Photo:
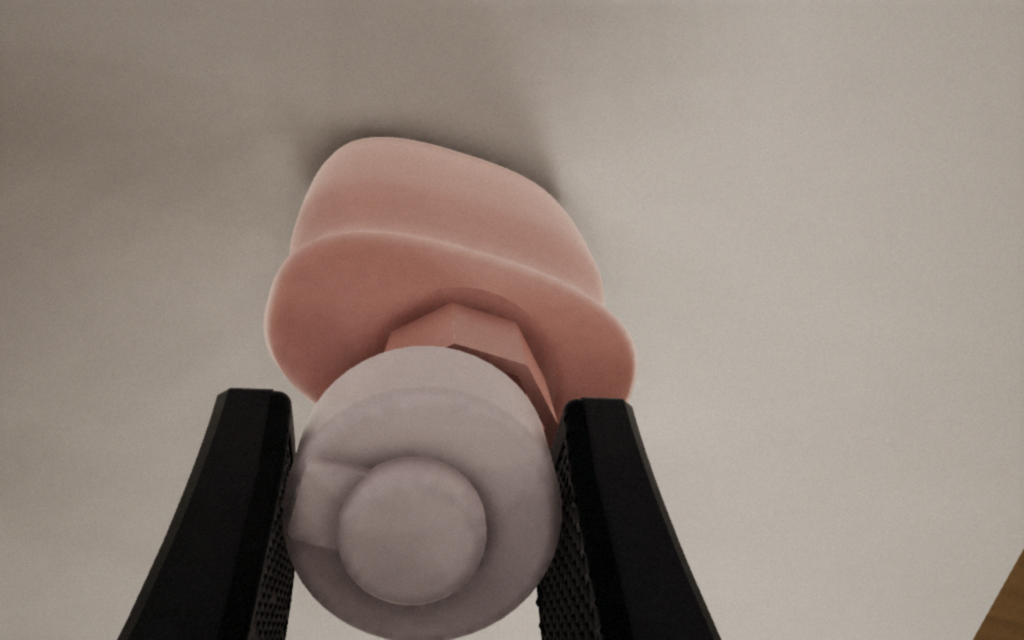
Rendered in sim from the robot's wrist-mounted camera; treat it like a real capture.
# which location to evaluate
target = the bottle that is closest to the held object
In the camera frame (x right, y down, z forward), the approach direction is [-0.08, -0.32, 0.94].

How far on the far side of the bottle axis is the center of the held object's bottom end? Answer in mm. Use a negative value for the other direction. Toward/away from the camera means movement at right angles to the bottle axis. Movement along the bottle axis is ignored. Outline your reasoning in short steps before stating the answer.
Leading end at (424, 459), bottle at (462, 434)
Gap along the axis ≈ 1.0 mm
Pushed straight on, it lands at (424, 455)
Its miss has a component of 19.0 px away from the camera
Scale that way ≈ 8.69 px/mm
Offset = 19.0 / 8.69 = 2.2 mm
=> 2.2
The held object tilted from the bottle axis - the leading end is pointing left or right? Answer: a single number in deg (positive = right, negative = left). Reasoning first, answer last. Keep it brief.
Leading end at (424, 459)
10 mm back along its center line: (423, 502)
If it were straight, that would be at (424, 507)
The difference has a component of 0.3 px left
At about 10.68 px/mm, that's 0.3 / 10.68 = 0.0 mm
Its rear end leans asin(0.0 / 10) = 0° that way
=> 0
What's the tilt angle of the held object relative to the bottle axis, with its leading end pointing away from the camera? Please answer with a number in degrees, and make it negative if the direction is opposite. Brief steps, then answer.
If it were straight, the held object would be seen about 27° from end-on
It's seen about 24° from end-on
Its rear end leans 27 - 24 = 3° towards the camera, so its leading end points away from the camera
=> 3
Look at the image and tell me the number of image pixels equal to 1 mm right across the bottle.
9.6
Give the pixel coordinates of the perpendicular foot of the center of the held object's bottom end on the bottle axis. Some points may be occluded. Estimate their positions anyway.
(463, 438)
